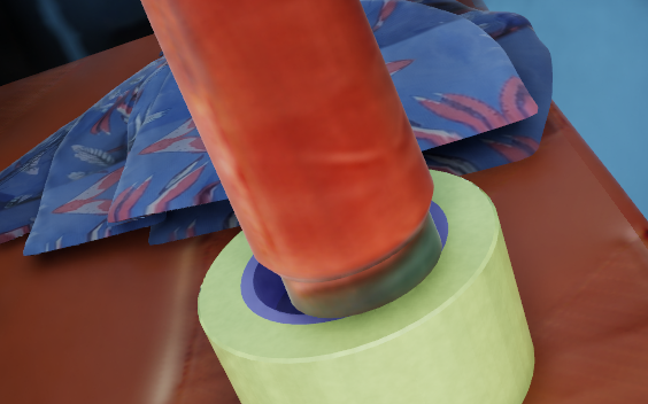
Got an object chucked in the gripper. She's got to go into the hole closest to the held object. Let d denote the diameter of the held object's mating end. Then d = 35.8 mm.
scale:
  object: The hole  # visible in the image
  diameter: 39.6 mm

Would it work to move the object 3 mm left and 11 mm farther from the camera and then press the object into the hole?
Not yet. Tilt the object's top 3.3° closer to the camera, pivoting on its bottom. Then make that move, and guide it straight in.
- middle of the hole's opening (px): (342, 251)
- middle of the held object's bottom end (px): (364, 266)
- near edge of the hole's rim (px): (361, 304)
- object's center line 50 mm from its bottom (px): (265, 30)
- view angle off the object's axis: 60.2°
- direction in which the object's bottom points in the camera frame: [0.36, 0.82, 0.45]
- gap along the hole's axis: 2 mm
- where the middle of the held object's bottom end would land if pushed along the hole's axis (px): (366, 273)
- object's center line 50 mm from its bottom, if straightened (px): (275, 31)
